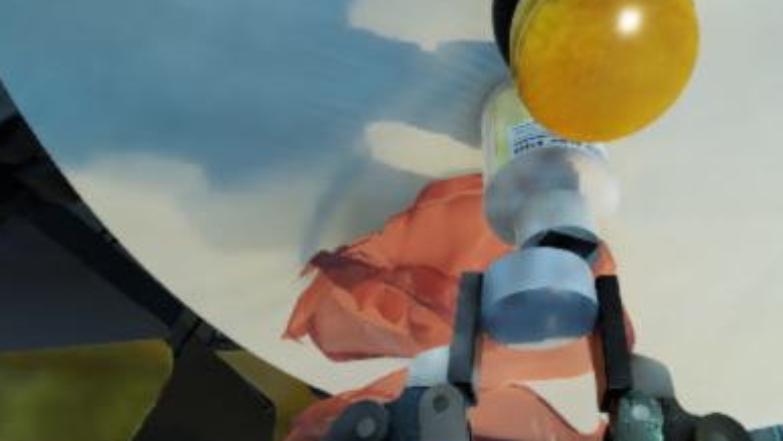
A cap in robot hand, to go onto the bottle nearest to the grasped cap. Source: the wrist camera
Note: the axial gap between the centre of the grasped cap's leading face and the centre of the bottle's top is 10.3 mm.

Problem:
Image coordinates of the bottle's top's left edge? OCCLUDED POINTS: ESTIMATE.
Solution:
[518, 261]
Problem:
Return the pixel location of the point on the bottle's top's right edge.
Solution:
[602, 248]
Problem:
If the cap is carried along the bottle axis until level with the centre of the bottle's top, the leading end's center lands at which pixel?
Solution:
[533, 260]
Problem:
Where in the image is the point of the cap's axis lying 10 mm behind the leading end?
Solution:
[538, 307]
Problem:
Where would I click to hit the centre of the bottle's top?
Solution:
[560, 254]
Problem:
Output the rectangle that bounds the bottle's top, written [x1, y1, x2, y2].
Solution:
[518, 225, 602, 280]
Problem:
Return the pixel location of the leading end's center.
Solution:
[536, 283]
